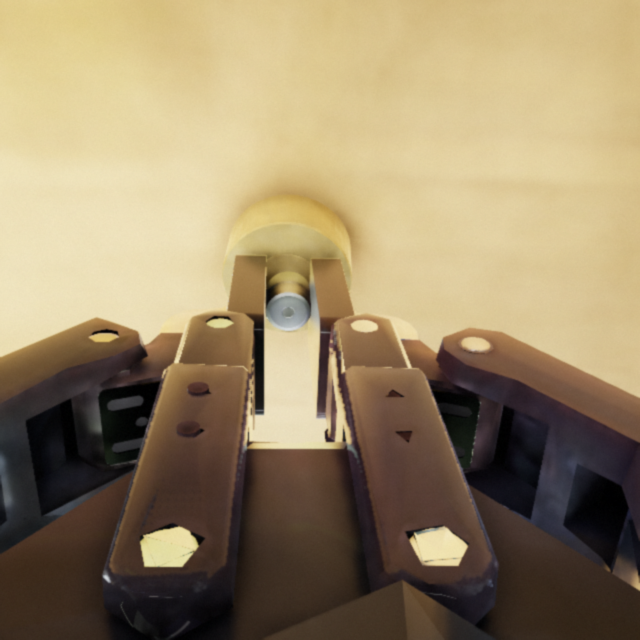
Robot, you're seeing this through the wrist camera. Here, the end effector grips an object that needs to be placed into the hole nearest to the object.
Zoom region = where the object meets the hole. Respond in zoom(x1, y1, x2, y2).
zoom(240, 220, 360, 340)
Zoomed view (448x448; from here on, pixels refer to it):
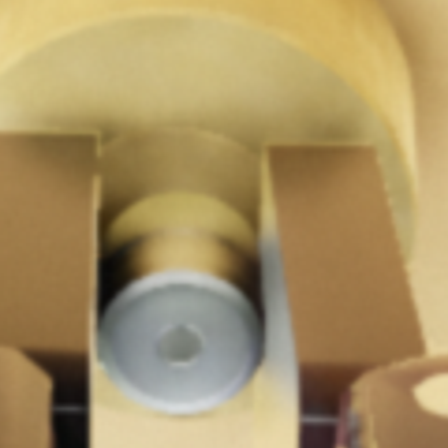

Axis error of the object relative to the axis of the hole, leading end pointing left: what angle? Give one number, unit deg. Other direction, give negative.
+2.4

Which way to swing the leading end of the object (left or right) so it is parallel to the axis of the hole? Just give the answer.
Right

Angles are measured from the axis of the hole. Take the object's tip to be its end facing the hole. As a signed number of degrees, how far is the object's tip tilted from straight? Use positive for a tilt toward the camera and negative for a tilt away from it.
-5.3°

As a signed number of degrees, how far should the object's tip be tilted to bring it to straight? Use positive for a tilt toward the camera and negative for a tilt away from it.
+5.3°

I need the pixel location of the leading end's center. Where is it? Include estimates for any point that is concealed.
[180, 263]

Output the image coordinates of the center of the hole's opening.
[175, 228]

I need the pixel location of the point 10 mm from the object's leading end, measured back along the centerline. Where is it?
[180, 342]

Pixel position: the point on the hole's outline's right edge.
[292, 239]

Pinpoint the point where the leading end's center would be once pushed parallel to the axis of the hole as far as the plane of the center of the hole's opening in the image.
[183, 228]

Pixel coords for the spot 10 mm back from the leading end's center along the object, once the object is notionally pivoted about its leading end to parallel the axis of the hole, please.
[172, 354]
